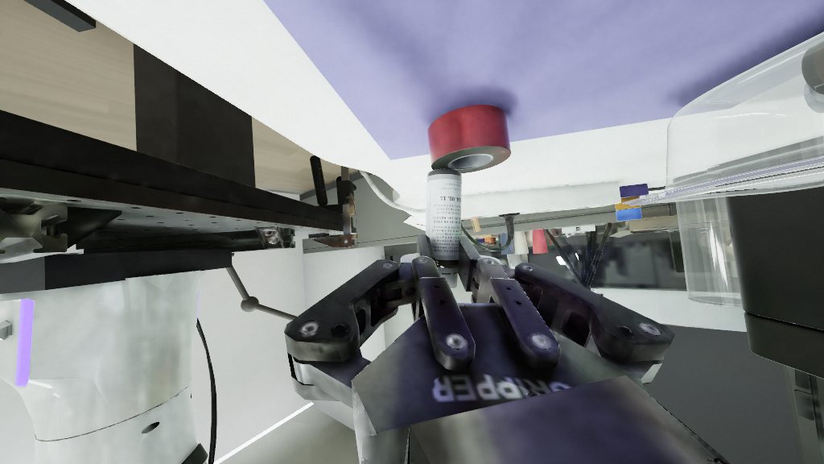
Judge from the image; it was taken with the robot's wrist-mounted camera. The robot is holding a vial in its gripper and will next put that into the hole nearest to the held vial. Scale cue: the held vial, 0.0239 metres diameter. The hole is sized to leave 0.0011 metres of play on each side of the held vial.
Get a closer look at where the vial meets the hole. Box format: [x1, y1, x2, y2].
[350, 140, 560, 350]
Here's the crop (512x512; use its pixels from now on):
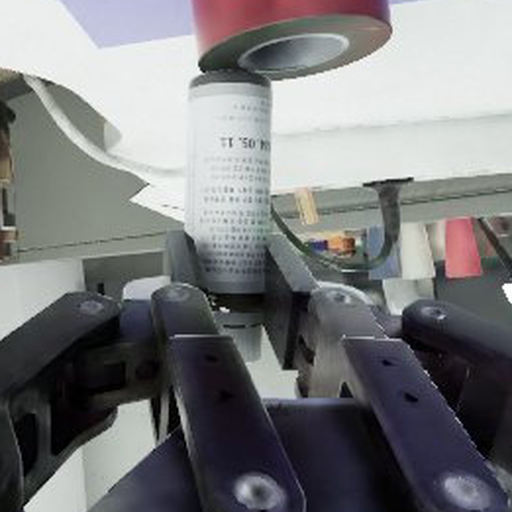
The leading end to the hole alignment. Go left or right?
right
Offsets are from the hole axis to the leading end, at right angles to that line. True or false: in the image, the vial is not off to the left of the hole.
False
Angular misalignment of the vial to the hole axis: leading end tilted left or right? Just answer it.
right
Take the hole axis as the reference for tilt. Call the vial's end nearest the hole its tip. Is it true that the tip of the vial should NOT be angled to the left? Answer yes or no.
no
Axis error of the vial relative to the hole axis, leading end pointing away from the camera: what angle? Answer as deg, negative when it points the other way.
0
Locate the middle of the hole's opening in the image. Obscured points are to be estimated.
(292, 54)
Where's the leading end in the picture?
(230, 80)
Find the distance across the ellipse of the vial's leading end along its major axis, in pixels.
83 px
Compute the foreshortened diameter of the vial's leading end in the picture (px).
22 px
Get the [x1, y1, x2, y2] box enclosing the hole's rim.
[243, 36, 343, 70]
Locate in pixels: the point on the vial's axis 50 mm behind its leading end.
(225, 256)
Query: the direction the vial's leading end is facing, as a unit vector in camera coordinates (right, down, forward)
[0.03, -1.00, 0.02]
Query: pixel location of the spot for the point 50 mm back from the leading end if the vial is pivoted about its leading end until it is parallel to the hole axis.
(247, 256)
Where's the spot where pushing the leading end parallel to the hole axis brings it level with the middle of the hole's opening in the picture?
(228, 66)
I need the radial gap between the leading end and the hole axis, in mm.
17.7 mm
